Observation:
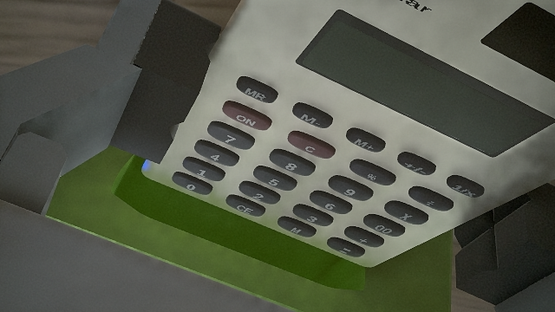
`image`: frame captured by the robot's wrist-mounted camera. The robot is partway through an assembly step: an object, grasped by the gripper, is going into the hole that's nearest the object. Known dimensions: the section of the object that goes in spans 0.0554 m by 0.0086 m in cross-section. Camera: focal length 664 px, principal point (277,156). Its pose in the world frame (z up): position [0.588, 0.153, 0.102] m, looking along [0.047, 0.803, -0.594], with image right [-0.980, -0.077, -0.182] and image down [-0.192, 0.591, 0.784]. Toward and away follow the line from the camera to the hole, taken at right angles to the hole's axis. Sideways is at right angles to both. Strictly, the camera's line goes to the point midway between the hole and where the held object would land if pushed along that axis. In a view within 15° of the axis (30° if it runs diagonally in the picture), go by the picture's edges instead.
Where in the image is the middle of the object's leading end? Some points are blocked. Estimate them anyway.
(259,212)
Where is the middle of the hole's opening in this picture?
(248,225)
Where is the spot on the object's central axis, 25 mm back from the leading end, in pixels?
(312,170)
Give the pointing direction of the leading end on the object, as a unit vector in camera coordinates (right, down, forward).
[-0.41, 0.38, 0.83]
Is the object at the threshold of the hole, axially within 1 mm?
No
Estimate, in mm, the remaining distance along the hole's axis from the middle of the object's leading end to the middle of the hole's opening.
7 mm
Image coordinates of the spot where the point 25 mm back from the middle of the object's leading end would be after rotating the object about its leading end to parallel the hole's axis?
(313,156)
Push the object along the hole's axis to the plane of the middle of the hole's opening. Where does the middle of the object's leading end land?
(247,224)
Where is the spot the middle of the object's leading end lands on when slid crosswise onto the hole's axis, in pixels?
(260,212)
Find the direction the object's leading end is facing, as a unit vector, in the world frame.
[0.37, 0.92, -0.12]
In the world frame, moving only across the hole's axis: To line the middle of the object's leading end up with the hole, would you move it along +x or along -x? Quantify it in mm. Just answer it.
0 mm
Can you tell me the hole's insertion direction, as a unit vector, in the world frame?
[0.36, 0.93, 0.00]
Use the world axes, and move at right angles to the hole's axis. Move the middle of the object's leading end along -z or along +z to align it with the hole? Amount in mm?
0 mm
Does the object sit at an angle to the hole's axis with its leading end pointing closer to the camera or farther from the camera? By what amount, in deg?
6° farther
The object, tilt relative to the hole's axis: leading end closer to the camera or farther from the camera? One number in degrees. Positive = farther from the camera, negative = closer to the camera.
6
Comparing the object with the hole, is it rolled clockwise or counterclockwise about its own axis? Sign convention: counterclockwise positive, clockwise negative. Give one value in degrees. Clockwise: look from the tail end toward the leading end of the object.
0
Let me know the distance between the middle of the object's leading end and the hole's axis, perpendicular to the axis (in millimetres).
0
